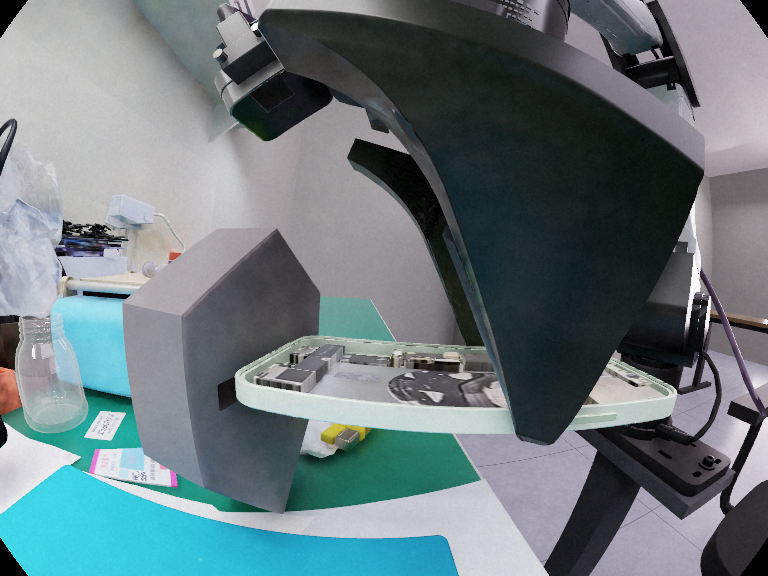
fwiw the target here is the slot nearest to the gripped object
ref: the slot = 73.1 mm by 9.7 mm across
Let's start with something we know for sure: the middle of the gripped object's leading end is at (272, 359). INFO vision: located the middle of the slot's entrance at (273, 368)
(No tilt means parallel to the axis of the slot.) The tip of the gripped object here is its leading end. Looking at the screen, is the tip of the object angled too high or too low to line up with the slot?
Too low
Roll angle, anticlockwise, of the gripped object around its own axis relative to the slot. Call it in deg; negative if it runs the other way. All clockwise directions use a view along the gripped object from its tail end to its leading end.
0
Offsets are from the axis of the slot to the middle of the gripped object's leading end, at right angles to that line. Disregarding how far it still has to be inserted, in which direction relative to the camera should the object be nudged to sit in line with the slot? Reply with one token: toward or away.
away
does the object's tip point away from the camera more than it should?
no
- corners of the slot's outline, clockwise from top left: (217, 385), (309, 340), (308, 357), (219, 411)
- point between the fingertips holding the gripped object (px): (483, 379)
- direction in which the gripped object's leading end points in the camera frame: [-0.99, -0.06, 0.12]
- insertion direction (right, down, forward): [-0.98, -0.08, 0.19]
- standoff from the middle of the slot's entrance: 4 mm
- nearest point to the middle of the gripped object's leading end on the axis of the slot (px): (281, 370)
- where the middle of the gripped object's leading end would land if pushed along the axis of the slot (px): (264, 358)
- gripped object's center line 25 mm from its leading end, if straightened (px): (332, 370)
